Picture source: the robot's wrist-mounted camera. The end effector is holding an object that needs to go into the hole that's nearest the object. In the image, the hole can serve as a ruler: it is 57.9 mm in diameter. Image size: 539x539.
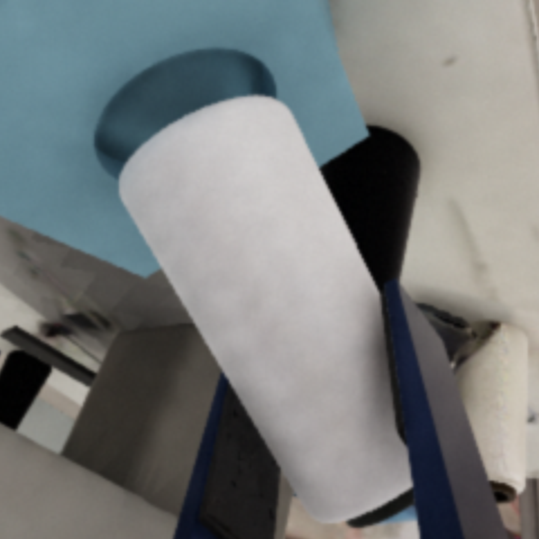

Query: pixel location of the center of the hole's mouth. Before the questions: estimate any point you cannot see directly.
(190, 125)
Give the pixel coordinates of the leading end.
(202, 146)
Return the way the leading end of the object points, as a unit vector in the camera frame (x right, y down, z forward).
[-0.48, -0.87, 0.13]
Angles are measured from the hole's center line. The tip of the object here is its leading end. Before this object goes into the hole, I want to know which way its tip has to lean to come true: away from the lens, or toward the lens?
Away from the lens
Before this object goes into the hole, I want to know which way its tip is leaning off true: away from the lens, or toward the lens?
Toward the lens
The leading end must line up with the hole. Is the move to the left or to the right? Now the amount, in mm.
0.1 mm left
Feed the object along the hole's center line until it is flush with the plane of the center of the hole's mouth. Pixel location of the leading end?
(191, 126)
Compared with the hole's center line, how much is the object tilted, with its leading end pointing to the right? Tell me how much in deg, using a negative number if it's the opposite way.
0
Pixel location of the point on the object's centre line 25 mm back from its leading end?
(241, 218)
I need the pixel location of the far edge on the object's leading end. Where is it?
(216, 173)
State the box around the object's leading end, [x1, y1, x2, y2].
[117, 91, 280, 193]
